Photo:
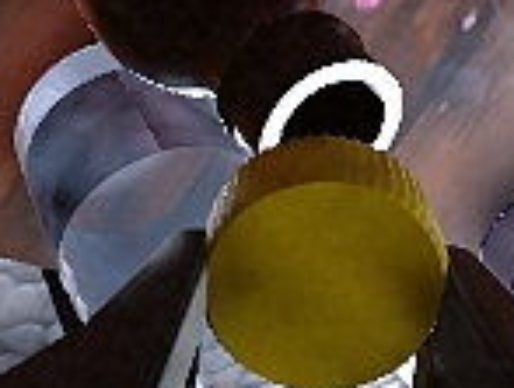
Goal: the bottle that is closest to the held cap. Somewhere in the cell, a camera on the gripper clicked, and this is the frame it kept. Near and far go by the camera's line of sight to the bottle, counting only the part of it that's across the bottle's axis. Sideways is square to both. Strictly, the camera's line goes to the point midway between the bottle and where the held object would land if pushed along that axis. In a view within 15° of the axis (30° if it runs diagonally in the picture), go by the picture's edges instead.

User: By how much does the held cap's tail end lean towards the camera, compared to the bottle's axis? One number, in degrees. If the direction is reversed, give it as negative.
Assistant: 31
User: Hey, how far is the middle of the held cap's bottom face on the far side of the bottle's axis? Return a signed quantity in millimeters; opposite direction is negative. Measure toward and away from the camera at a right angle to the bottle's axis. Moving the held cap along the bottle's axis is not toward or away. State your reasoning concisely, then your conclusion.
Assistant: Leading end at [321, 243], bottle at [333, 131]
Gap along the axis ≈ 21.0 mm
Pushed straight on, it lands at [257, 153]
Its miss has a component of 28.9 px nearer to the camera
Scale that way ≈ 4.52 px/mm
Offset = 28.9 / 4.52 = 6.4 mm
Final answer: -6.4
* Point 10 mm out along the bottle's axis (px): [365, 169]
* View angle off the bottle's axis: 47°
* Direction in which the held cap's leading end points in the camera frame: [0.02, -0.34, 0.94]
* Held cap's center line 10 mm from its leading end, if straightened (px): [357, 294]
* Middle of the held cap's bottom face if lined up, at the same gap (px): [403, 215]
